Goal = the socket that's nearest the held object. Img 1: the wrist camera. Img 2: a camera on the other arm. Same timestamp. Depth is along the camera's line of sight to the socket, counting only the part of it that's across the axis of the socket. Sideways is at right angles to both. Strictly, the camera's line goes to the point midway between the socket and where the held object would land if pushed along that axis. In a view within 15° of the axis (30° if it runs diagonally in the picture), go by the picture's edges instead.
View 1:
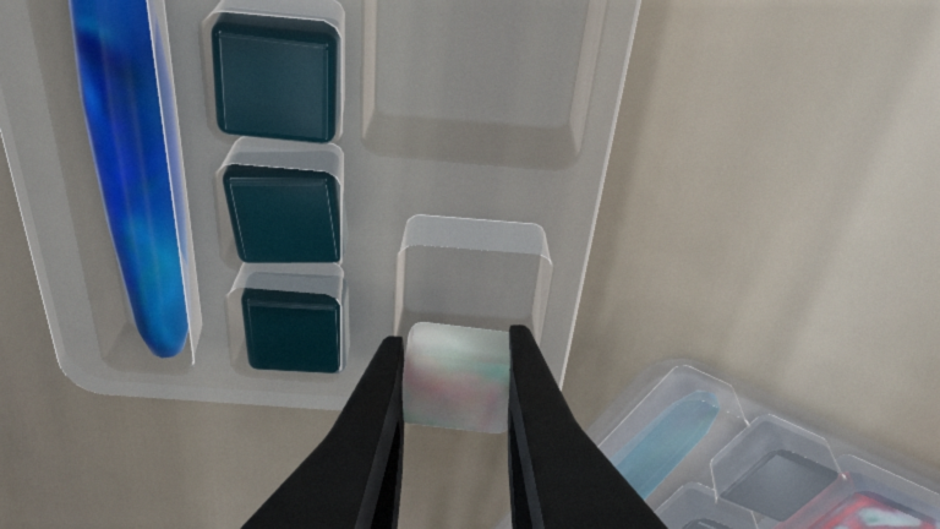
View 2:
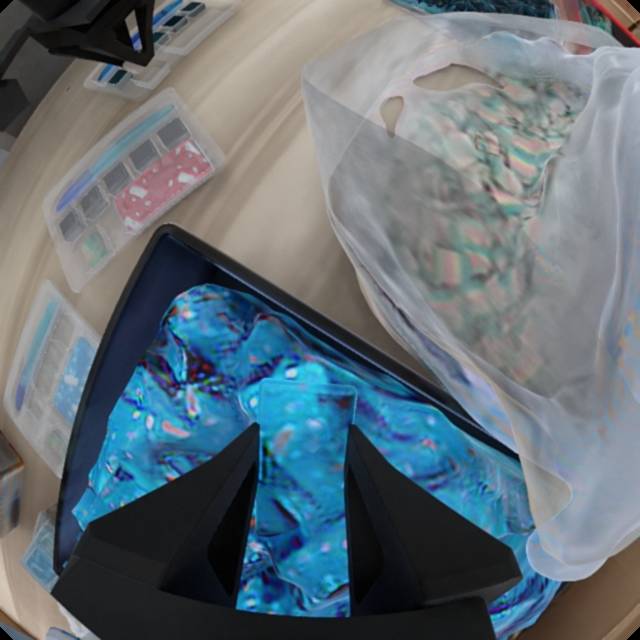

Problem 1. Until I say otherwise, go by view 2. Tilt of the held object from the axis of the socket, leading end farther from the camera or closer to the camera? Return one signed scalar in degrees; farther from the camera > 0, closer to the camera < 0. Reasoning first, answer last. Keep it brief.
Leading end at (139, 65)
10 mm back along its center line: (134, 58)
If it were straight, that would be at (134, 58)
The difference has a component of 0.0 px closer to the camera
At about 0.53 px/mm, that's 0.0 / 0.53 = 0.0 mm
Its tail end leans asin(0.0 / 10) = 0° that way
Answer: 0

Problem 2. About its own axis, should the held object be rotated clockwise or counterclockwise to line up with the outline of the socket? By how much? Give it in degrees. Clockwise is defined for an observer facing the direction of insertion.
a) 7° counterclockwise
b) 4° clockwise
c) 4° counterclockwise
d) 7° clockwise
c

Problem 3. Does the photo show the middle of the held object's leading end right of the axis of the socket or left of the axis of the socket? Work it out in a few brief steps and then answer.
Leading end at (139, 65), socket at (148, 69)
Gap along the axis ≈ 10.7 mm
Pushed straight in, it lands at (144, 72)
Its miss has a component of 4.5 px left
Scale that way ≈ 1.14 px/mm
Offset = 4.5 / 1.14 = 3.9 mm
Answer: left

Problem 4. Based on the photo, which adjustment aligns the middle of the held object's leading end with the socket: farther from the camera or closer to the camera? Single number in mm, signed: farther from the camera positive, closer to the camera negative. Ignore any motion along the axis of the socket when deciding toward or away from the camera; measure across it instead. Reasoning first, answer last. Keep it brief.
View 2: leading end at (139, 65), socket at (148, 69)
View 1: leading end at (461, 359), socket at (470, 307)
Let g be the gap along the axis, d the offset away from view 2's camera, and s the offset to the right in view 2
s ≈ -4.0 mm
In view 2 it looks 8.6 mm out along the axis: 0.82 g + 0.57 d = 8.6
In view 1 it looks -1.6 mm across the axis (right is positive): -0.87 d + 0.49 s = -1.6
Solving: g = 10.8 mm, d = -0.4 mm
Answer: +0.4
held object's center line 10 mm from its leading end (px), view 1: (460, 398)
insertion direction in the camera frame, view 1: [0.01, -0.61, 0.79]
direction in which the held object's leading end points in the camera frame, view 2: [-0.03, -0.03, 1.00]
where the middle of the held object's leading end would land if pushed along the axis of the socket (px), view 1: (462, 321)

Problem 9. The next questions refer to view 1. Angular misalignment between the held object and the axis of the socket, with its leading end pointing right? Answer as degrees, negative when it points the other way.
0
